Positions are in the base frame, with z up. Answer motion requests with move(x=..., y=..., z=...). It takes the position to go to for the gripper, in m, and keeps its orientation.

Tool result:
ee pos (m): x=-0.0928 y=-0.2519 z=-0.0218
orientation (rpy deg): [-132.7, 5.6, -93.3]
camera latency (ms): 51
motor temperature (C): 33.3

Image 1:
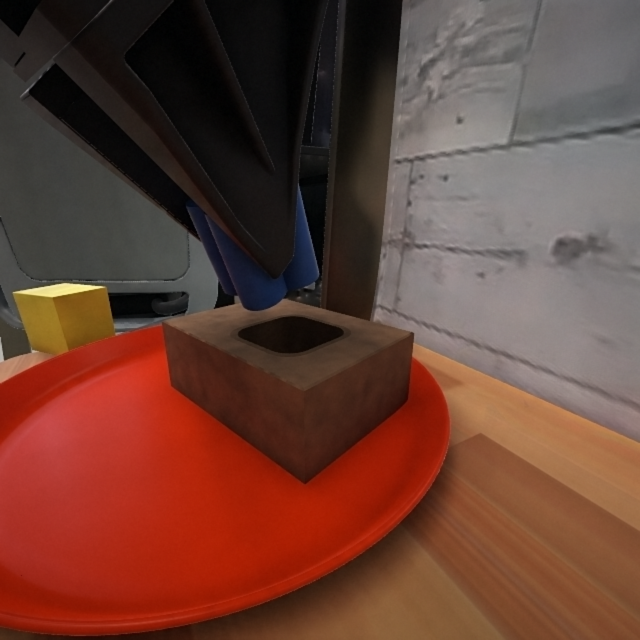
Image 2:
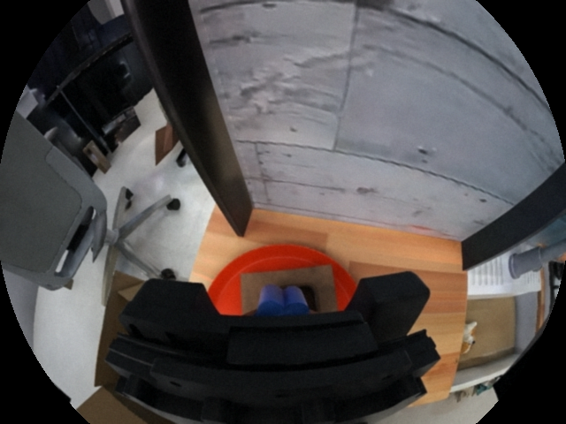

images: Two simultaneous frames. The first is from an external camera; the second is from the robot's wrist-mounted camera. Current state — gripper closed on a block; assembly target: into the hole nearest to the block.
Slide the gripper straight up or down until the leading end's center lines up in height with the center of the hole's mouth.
move(x=-0.0928, y=-0.2519, z=-0.0413)

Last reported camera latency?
51 ms
